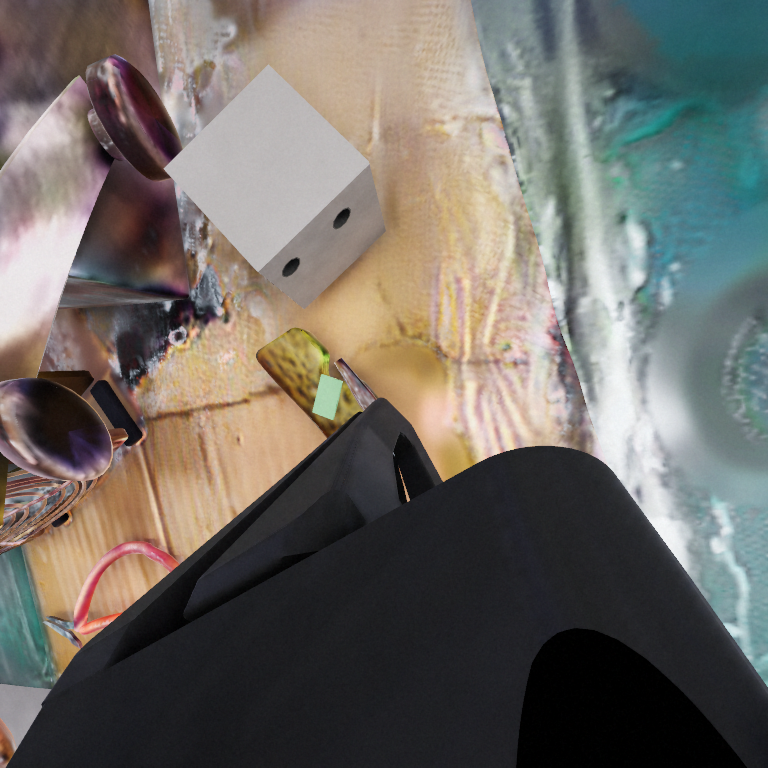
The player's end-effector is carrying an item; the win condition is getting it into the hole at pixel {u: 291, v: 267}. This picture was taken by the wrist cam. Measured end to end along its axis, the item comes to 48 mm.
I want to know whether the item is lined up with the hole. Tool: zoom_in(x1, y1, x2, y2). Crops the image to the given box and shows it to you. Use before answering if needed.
zoom_in(160, 210, 380, 430)
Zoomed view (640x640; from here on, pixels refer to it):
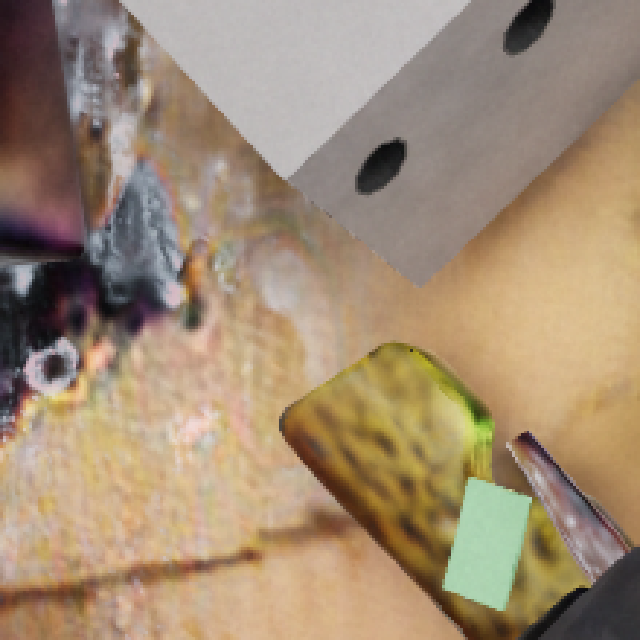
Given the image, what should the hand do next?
Tilt the item's tail end 7.0 degrees to the right and 8.8 degrees nearer to the camera, pivoting on its leading end. Shift the item 8.9 mm to the right and 3.7 mm further from the camera. Then slide it straight in.
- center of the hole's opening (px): (381,167)
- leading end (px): (516,436)
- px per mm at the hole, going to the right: 9.0
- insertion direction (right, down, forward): [-0.67, -0.73, 0.14]
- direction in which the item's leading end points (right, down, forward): [-0.58, -0.81, -0.01]
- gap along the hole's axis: 34.0 mm
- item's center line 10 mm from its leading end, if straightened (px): (581,506)
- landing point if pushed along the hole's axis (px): (309,208)
